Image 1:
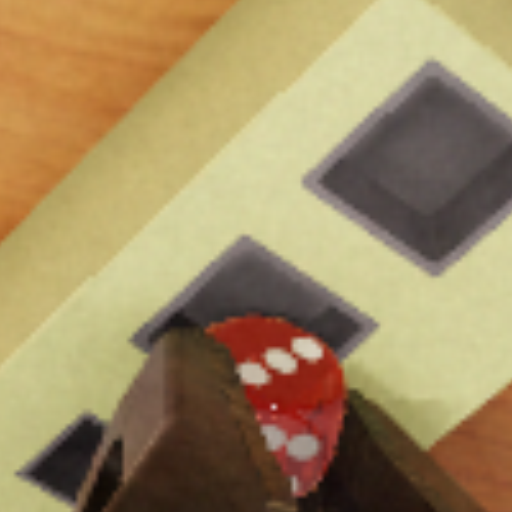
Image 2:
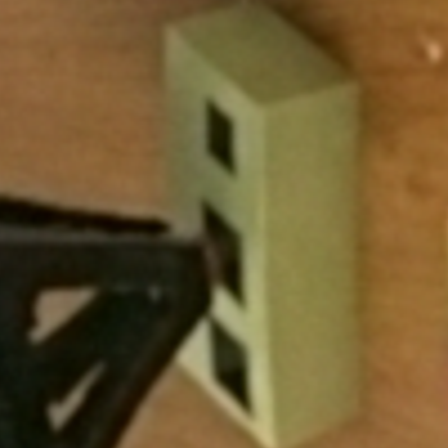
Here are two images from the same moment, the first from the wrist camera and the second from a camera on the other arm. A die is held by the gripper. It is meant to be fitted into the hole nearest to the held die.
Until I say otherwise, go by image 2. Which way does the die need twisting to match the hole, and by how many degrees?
Clockwise, 20.7°

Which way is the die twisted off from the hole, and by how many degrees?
Counterclockwise, 20.7°
